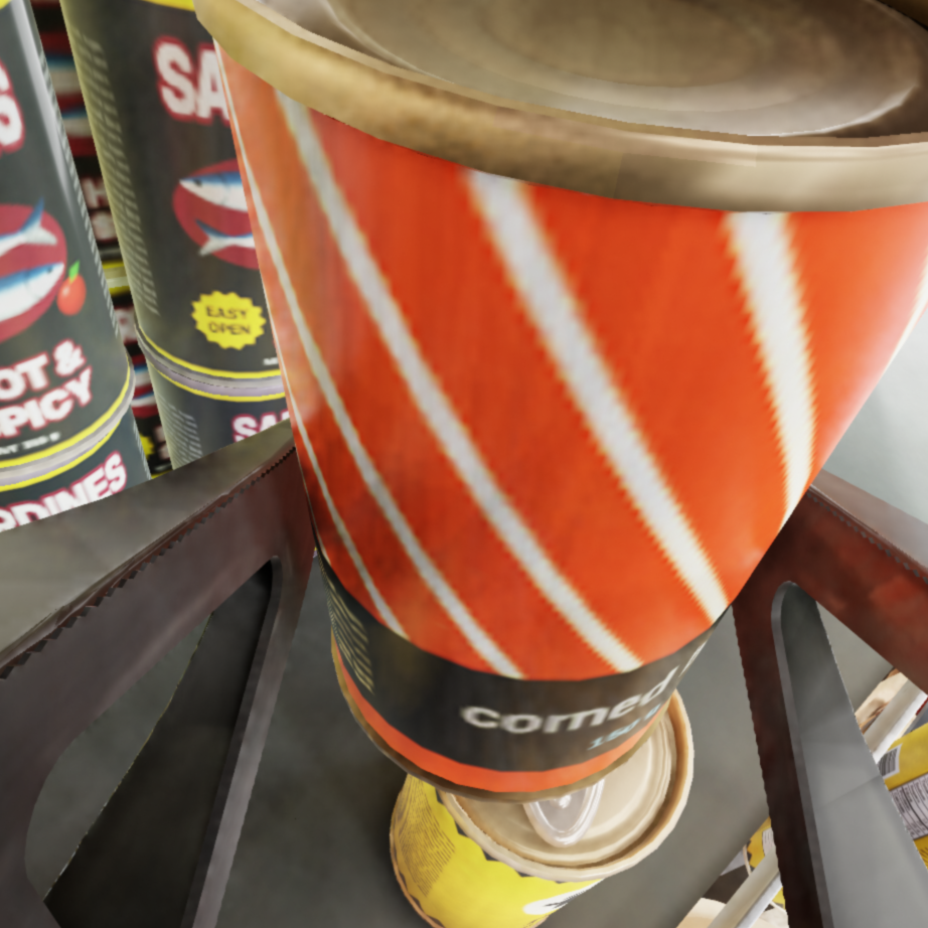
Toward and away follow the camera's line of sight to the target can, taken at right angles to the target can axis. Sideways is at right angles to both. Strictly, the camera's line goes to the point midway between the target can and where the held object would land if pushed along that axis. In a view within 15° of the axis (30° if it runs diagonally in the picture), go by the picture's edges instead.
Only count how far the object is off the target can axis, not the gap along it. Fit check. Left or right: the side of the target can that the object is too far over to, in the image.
Left
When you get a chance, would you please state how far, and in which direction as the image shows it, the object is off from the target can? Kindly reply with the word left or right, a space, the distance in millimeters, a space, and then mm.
left 16.5 mm
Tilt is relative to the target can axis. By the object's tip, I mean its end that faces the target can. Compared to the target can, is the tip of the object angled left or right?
Right.
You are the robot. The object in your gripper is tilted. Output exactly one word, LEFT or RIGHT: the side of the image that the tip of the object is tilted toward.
RIGHT
